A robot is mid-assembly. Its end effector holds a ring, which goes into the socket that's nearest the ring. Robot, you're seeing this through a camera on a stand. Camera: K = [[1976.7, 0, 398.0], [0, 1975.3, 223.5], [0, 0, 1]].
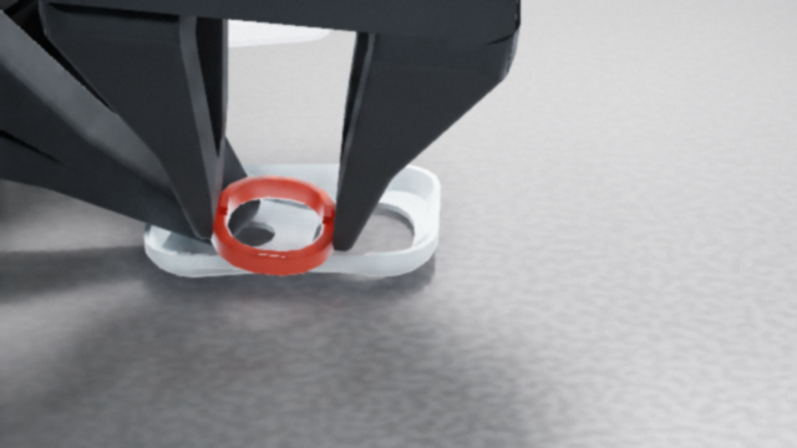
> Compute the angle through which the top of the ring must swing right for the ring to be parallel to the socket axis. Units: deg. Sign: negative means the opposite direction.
-7

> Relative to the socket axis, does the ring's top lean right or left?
Right

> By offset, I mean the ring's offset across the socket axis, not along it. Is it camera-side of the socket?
Yes.

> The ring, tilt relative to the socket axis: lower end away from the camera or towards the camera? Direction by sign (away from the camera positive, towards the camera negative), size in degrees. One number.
3

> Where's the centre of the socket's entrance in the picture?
[294, 210]

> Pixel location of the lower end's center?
[274, 233]

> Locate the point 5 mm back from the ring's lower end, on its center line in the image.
[276, 209]

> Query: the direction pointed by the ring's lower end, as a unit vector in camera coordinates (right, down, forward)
[-0.10, 0.85, 0.51]

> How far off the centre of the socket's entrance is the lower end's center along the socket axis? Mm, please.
3.1 mm

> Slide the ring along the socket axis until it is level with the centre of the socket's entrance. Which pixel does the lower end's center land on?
[275, 248]

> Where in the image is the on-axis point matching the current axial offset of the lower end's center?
[293, 195]
